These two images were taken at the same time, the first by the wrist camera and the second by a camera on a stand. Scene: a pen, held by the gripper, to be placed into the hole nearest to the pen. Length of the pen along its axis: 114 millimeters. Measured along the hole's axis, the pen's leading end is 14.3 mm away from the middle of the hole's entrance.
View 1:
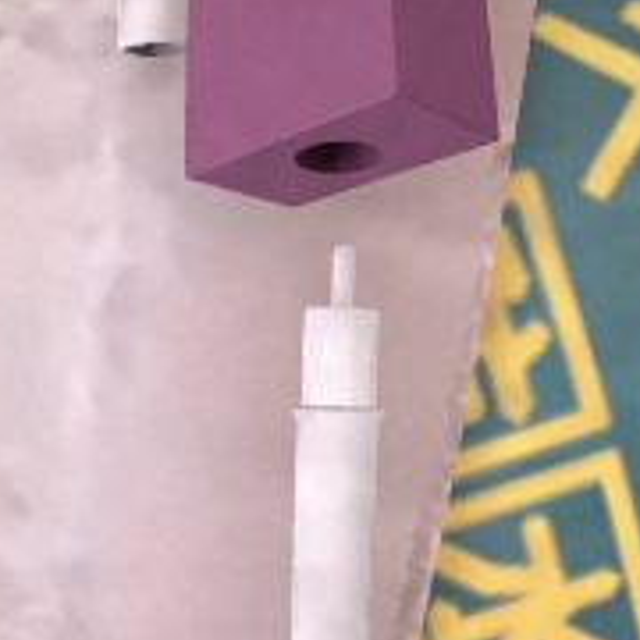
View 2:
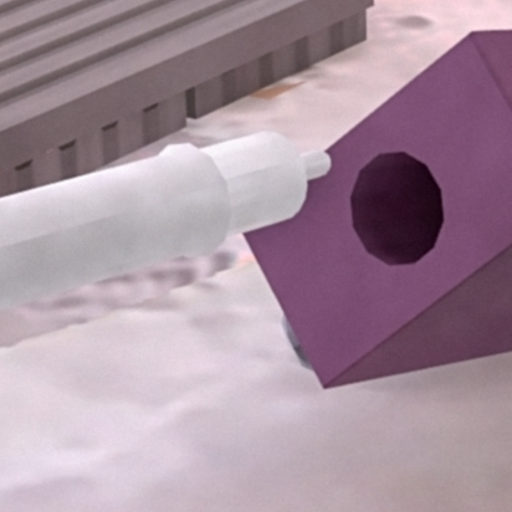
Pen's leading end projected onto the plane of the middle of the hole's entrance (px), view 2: [403, 153]

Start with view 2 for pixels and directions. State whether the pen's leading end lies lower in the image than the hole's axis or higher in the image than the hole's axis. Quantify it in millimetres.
Higher, 6.0 mm

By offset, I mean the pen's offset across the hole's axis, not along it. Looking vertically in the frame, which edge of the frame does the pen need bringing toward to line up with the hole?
The bottom edge
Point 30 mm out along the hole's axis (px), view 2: [227, 229]

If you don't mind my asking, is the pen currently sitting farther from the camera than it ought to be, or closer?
closer

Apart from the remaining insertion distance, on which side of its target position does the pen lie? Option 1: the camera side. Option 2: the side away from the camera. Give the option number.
1

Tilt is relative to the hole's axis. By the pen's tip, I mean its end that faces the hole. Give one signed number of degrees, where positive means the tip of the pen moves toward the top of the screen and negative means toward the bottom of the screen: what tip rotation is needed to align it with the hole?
-7
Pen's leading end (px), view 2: [326, 160]
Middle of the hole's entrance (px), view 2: [396, 208]
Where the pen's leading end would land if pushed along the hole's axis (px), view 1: [340, 141]

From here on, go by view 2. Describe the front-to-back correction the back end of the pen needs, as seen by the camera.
Leaning toward the camera

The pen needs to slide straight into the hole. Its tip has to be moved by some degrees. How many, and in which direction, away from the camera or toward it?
6 degrees, away from the camera.
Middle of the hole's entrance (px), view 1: [339, 158]
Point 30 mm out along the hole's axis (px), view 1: [347, 373]
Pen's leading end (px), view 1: [344, 245]
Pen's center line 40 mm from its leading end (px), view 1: [333, 556]

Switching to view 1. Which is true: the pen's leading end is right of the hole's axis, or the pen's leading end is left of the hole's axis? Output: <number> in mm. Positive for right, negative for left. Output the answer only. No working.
0.2

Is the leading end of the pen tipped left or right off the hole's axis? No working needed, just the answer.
Right

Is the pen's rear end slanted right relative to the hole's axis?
No

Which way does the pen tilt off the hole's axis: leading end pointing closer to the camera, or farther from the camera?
Closer

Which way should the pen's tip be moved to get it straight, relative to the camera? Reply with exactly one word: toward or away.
away
